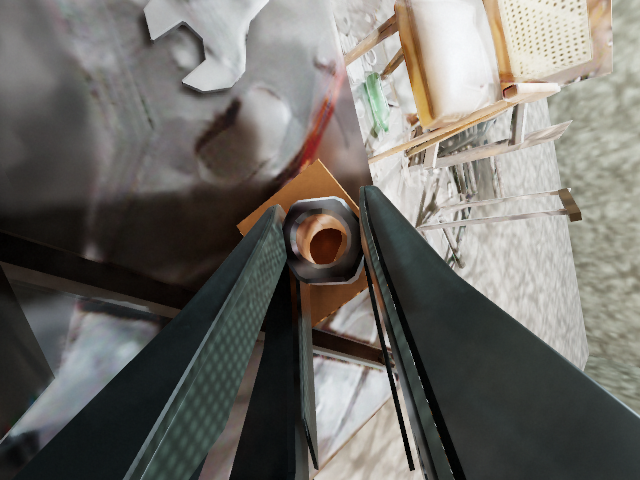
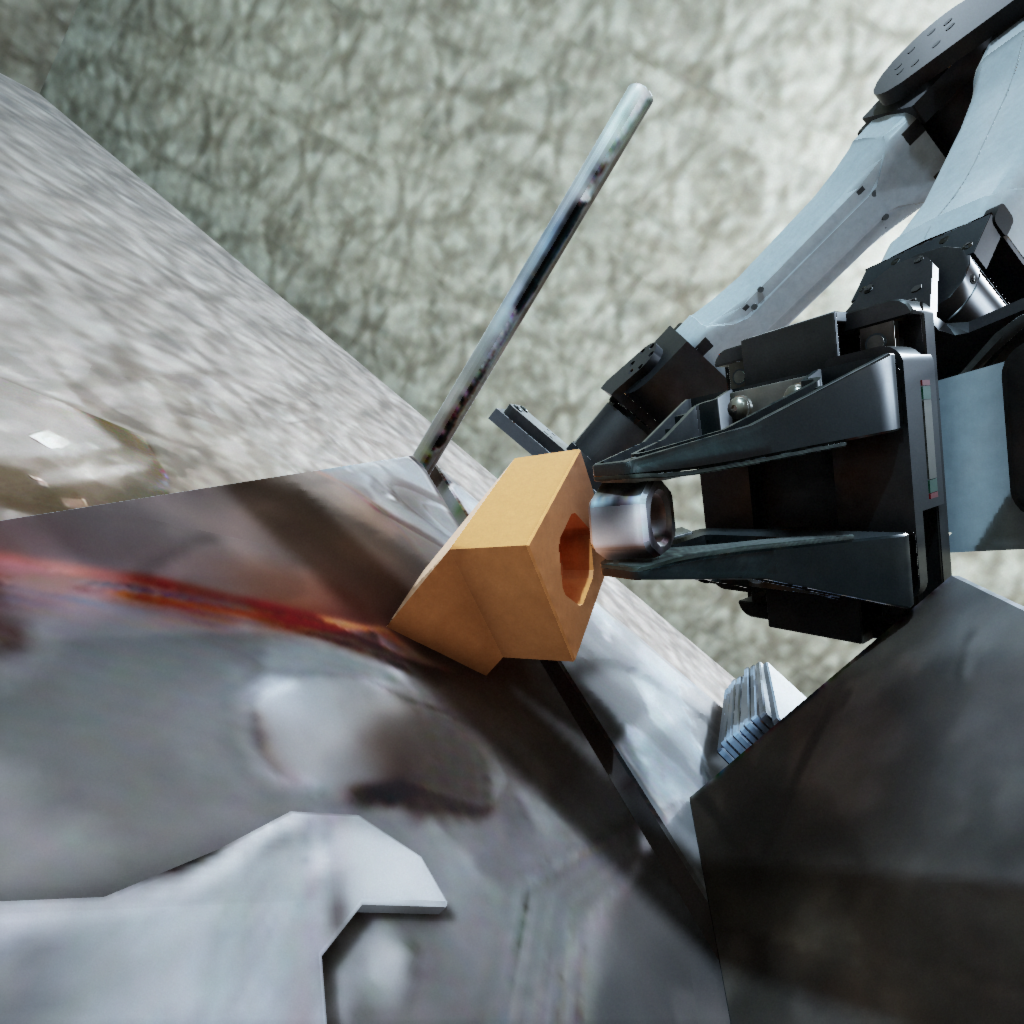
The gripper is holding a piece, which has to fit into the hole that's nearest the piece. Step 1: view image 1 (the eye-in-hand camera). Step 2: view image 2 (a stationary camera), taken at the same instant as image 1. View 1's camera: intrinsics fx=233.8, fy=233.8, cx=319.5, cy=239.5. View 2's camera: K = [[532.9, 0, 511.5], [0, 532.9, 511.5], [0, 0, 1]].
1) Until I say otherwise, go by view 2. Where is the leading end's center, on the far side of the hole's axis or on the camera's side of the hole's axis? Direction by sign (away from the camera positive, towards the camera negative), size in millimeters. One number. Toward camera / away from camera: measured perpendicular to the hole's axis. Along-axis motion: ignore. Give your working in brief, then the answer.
View 2: leading end at (605, 520), hole at (577, 559)
View 1: leading end at (331, 249), hole at (305, 239)
Let g be the gap along the axis, d the offset away from view 2's camera, and s the offset downward in view 2
s ≈ -9.9 mm
In view 2 it looks 8.0 mm out along the axis: 0.93 g + 0.38 d + 0.01 s = 8.0
In view 1 it looks -0.1 mm across the axis (down is positive): 0.93 d + 0.36 s = -0.1
Solving: g = 7.2 mm, d = 3.7 mm
=> 3.7
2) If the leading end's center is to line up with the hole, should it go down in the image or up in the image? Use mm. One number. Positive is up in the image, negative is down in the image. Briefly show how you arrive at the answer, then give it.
Leading end at (605, 520), hole at (577, 559)
Gap along the axis ≈ 7.3 mm
Pushed straight in, it lands at (580, 522)
Its miss has a component of 36.1 px up in the image
Scale that way ≈ 3.65 px/mm
Offset = 36.1 / 3.65 = 9.9 mm
=> -9.9
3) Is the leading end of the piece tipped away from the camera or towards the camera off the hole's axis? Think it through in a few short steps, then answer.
If it were straight, the piece would be seen about 71° from end-on
It's seen about 64° from end-on
Its back end leans 71 - 64 = 7° towards the camera, so its leading end points away from the camera
=> away
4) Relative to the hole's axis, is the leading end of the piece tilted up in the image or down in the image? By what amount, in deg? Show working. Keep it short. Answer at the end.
Leading end at (605, 520)
10 mm back along its center line: (640, 518)
If it were straight, that would be at (641, 518)
The difference has a component of 0.6 px down in the image
At about 3.83 px/mm, that's 0.6 / 3.83 = 0.2 mm
Its back end leans asin(0.2 / 10) = 1° that way, so its leading end points up in the image
=> up, 1°
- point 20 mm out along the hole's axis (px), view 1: (285, 232)
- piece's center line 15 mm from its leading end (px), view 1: (320, 237)
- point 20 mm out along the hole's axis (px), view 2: (651, 556)
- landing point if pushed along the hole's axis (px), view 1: (334, 250)
